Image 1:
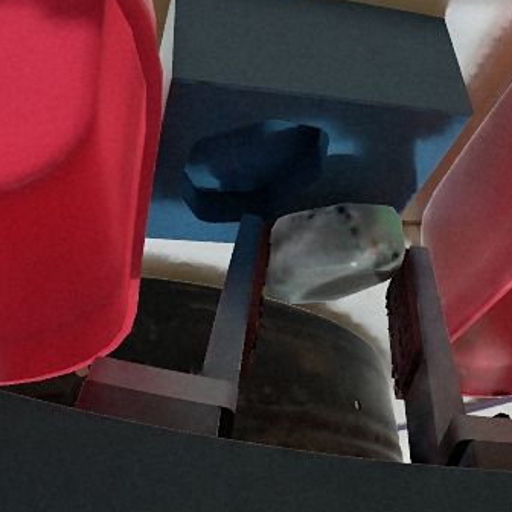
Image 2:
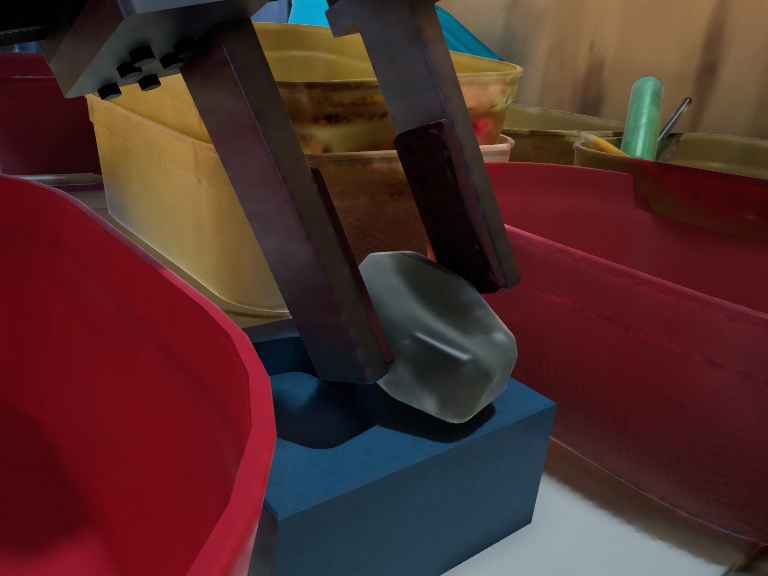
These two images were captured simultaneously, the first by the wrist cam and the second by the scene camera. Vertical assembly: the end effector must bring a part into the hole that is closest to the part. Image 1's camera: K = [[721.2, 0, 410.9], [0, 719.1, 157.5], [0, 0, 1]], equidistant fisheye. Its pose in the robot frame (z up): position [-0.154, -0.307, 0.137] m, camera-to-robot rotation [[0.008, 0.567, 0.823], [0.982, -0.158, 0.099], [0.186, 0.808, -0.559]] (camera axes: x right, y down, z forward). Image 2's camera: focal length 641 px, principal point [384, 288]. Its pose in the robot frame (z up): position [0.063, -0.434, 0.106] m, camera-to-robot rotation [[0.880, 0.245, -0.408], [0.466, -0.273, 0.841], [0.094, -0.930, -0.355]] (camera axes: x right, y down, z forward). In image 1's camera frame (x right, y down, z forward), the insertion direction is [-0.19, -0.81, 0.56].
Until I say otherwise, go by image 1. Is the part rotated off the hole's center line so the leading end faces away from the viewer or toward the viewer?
toward
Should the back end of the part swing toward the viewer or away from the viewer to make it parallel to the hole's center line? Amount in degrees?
toward, 12°
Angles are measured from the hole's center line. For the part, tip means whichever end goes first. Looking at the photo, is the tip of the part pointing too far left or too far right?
It's pointing too far right.
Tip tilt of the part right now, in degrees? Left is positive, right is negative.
-2°
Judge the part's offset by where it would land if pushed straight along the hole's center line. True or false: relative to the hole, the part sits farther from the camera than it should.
True
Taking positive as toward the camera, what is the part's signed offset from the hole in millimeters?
-18.1 mm
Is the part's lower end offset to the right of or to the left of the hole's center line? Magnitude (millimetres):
right, 17.6 mm
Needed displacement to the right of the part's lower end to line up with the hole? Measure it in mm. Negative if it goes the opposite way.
-17.6
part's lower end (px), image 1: [326, 226]
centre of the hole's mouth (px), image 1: [252, 177]
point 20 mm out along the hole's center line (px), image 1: [258, 247]
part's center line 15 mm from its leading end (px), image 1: [332, 280]
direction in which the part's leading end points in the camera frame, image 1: [-0.13, -0.91, 0.39]
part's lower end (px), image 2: [414, 359]
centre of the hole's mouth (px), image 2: [301, 384]
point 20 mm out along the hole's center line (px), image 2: [306, 300]
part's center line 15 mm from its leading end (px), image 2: [433, 303]
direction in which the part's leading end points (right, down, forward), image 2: [-0.24, 0.85, 0.47]
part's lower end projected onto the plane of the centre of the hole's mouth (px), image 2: [411, 382]
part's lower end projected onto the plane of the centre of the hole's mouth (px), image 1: [324, 207]
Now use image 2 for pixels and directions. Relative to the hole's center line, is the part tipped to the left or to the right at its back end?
right
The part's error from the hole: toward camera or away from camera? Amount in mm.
Away from camera, 5.1 mm.
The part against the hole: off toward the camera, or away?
away
